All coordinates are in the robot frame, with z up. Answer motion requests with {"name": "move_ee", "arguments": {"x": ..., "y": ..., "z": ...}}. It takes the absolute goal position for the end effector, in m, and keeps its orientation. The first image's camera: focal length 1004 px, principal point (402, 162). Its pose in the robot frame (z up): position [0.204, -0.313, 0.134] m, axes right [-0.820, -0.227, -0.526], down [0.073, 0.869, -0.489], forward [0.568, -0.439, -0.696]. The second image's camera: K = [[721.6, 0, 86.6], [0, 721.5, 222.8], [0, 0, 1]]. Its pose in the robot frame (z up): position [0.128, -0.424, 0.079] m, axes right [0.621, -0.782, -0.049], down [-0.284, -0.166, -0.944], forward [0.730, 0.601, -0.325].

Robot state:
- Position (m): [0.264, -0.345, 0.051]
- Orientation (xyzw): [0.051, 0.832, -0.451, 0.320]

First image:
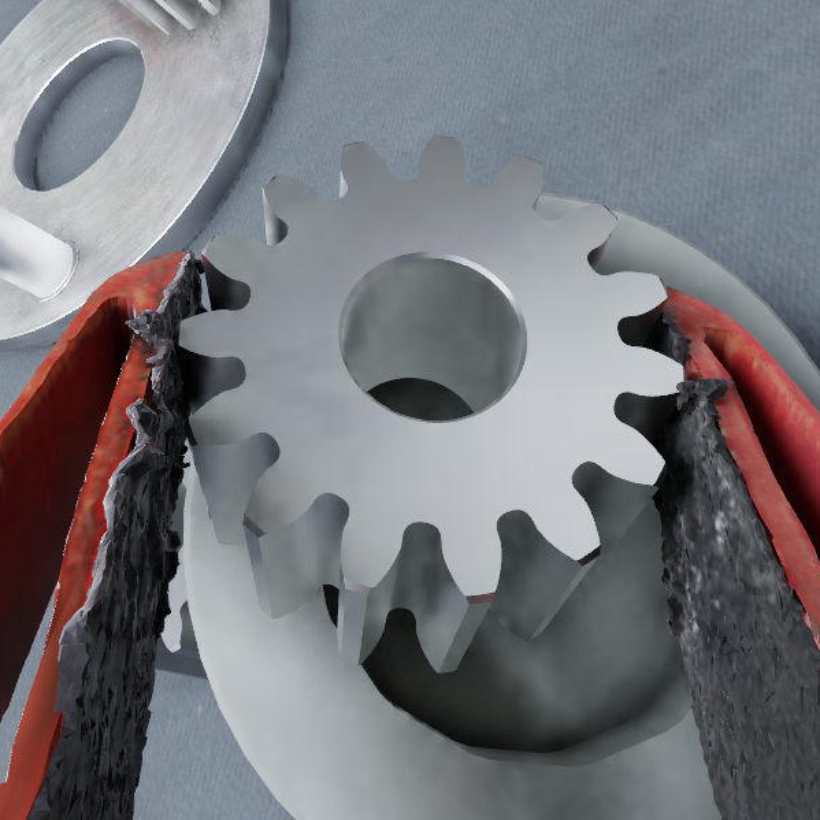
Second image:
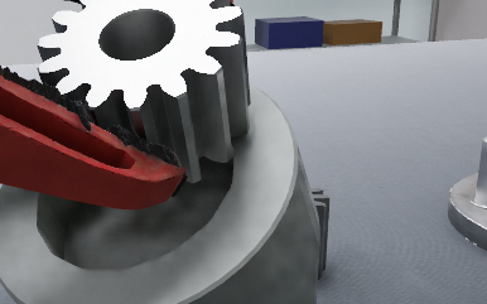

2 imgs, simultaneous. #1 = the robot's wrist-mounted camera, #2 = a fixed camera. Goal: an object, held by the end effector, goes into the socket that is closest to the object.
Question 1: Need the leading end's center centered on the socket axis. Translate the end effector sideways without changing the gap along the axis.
{"name": "move_ee", "arguments": {"x": 0.252, "y": -0.343, "z": 0.043}}
